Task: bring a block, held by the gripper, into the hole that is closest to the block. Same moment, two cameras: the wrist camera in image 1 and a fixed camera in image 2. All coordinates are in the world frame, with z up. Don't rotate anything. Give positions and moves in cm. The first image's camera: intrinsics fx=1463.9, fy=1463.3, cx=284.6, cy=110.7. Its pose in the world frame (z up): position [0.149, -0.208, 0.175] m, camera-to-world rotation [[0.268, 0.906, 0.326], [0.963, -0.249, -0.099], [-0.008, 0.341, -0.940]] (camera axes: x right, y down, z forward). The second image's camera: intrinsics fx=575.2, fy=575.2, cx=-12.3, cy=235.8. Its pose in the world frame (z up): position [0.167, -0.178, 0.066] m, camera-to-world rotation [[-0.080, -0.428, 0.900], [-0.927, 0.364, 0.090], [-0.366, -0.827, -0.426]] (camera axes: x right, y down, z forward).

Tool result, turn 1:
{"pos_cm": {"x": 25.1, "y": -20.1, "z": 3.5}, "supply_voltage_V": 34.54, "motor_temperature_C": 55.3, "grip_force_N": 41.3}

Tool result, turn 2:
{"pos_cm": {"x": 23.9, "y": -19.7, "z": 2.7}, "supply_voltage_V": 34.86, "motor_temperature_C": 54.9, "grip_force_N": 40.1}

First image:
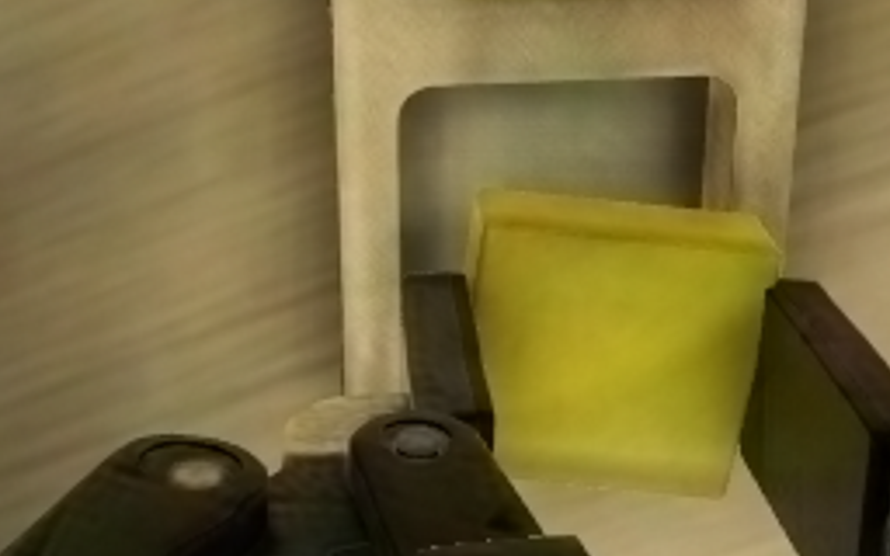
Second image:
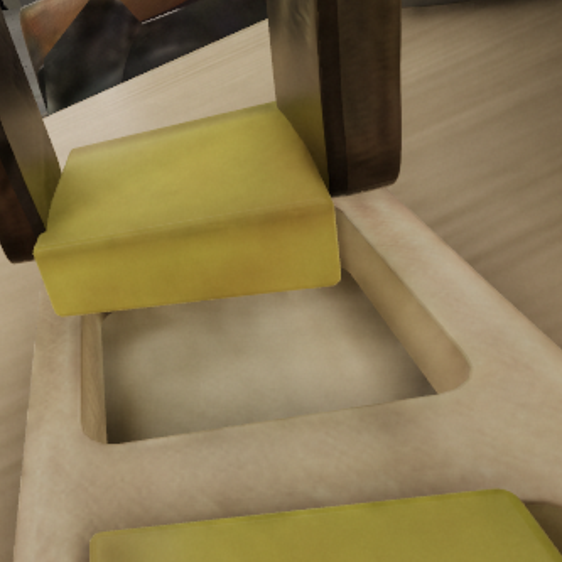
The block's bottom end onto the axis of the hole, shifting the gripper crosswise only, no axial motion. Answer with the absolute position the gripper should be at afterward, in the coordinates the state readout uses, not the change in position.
{"x": 23.1, "y": -19.8, "z": 2.7}
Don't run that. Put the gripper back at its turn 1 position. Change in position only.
{"x": 1.2, "y": -0.4, "z": 0.8}
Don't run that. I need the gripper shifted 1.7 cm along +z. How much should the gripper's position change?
{"x": 0.0, "y": 0.0, "z": 1.7}
